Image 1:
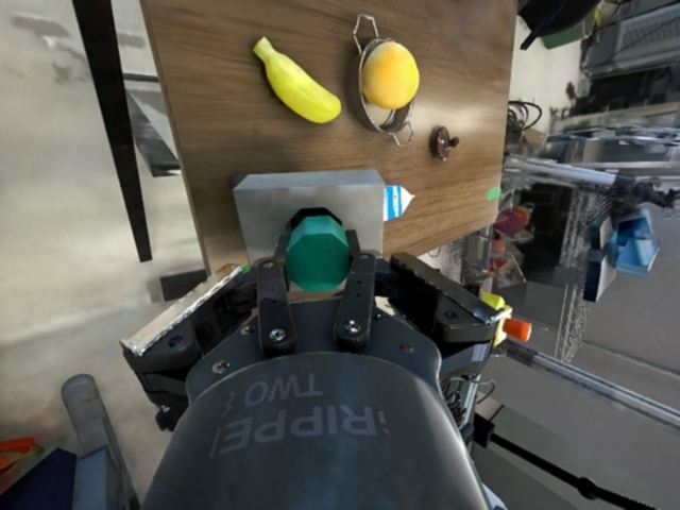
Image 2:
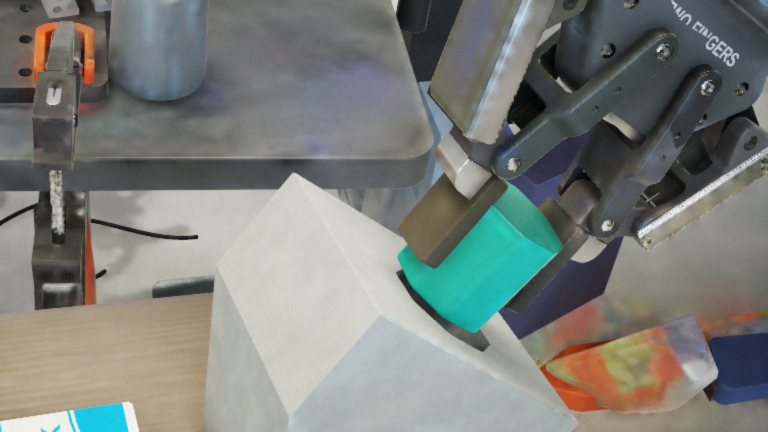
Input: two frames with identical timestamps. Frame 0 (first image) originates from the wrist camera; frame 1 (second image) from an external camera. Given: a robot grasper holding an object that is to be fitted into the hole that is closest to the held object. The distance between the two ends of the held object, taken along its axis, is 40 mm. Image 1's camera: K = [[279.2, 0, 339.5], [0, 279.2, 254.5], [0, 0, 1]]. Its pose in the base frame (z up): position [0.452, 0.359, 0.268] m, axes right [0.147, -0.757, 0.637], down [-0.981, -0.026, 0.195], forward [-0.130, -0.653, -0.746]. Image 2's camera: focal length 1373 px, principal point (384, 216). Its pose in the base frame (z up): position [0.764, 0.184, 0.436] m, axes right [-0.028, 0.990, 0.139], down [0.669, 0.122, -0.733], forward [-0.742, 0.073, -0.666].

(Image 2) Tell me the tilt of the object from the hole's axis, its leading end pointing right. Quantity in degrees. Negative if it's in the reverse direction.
-3

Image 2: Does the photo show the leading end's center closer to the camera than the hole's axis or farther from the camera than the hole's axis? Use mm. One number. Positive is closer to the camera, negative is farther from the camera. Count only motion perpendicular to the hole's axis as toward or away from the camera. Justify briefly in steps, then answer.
Image 2: leading end at (440, 290), hole at (443, 308)
Image 1: leading end at (319, 241), hole at (314, 234)
Let g be the gap along the axis, d the offset away from image 2's camera, and s the offset to the right in image 2
s ≈ -5.0 mm
In image 2 it looks 3.9 mm out along the axis: 0.97 g + 0.23 d = 3.9
In image 1 it looks 4.8 mm out along the axis: 0.42 g + 0.76 d - 0.49 s = 4.8
Solving: g = 3.8 mm, d = 1.0 mm
=> -1.0
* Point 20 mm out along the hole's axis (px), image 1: (313, 246)
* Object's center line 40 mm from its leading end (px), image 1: (318, 265)
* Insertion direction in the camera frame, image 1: [-0.04, -0.48, 0.87]
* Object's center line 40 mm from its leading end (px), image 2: (520, 209)
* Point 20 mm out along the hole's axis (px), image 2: (482, 266)
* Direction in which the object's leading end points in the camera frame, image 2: [-0.65, 0.69, 0.31]
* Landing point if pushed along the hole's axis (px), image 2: (433, 298)
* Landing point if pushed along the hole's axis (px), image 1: (319, 239)

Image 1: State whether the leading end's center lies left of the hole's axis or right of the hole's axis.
Right

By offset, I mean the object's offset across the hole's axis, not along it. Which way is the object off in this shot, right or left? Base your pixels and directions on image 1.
It's off to the right.
